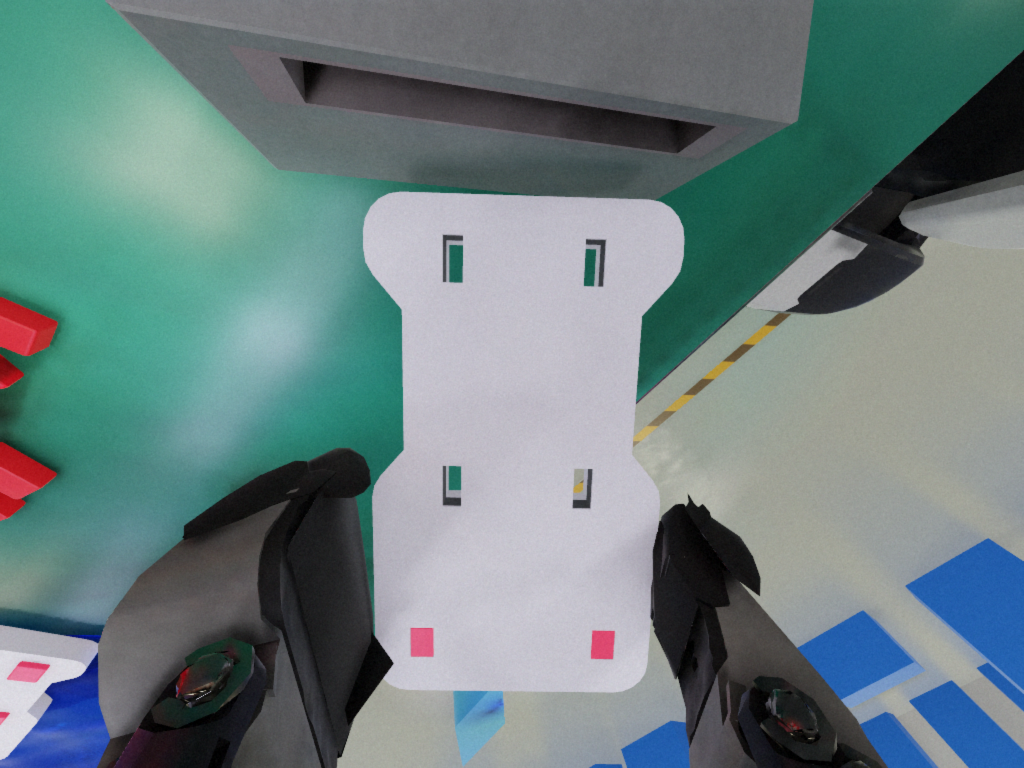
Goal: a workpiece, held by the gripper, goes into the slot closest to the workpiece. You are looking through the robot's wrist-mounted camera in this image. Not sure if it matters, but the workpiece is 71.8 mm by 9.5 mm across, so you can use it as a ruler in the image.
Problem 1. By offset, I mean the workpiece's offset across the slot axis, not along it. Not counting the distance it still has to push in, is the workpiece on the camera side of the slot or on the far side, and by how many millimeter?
On the far side, 17.4 mm.

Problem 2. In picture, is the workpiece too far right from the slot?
Yes

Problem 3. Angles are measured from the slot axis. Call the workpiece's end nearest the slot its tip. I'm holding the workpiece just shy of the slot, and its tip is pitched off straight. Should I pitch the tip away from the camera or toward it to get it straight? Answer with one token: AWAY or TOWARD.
TOWARD

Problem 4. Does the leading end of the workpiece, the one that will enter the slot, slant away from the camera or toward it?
away

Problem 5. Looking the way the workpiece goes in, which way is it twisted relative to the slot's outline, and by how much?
Counterclockwise, 12°

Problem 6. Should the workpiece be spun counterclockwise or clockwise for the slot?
Clockwise

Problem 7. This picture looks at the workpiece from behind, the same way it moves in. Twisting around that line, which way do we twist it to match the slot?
Clockwise.
